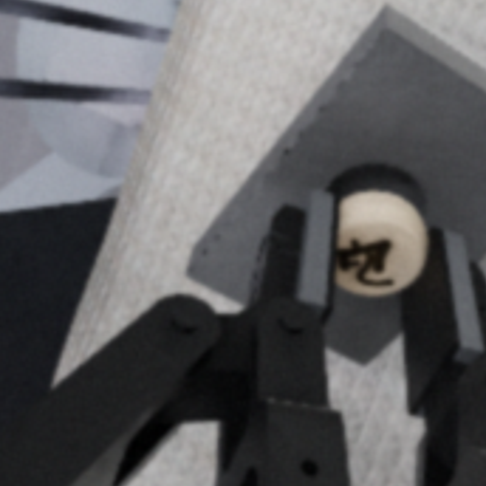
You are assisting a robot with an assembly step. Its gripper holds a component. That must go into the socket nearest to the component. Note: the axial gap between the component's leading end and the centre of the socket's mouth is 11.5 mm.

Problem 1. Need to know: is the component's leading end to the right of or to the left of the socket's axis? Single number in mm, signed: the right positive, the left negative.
-0.4
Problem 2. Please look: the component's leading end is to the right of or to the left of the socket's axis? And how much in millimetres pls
Left, 0.4 mm
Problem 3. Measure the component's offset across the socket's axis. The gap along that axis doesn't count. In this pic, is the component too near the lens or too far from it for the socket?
Too near
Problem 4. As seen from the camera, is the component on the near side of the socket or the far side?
near
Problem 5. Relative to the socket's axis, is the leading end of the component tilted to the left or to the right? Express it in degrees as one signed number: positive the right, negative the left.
-2
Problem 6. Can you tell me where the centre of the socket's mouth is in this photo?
[375, 205]
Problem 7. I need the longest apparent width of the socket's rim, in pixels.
103 px
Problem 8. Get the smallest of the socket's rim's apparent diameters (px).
81 px
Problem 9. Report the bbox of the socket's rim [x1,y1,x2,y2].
[323, 164, 427, 244]
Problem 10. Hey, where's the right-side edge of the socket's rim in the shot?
[427, 207]
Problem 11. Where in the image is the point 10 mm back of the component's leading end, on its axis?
[373, 256]
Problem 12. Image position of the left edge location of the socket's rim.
[323, 204]
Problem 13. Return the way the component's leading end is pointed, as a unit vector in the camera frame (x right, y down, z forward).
[0.02, -0.50, 0.86]
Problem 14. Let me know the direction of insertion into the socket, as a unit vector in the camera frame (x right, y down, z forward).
[0.04, -0.52, 0.86]
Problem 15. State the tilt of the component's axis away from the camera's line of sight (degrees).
40 deg
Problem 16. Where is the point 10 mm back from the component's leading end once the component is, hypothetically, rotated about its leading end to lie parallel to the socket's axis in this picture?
[372, 257]
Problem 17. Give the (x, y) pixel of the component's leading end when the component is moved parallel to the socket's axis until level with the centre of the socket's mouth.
[373, 197]
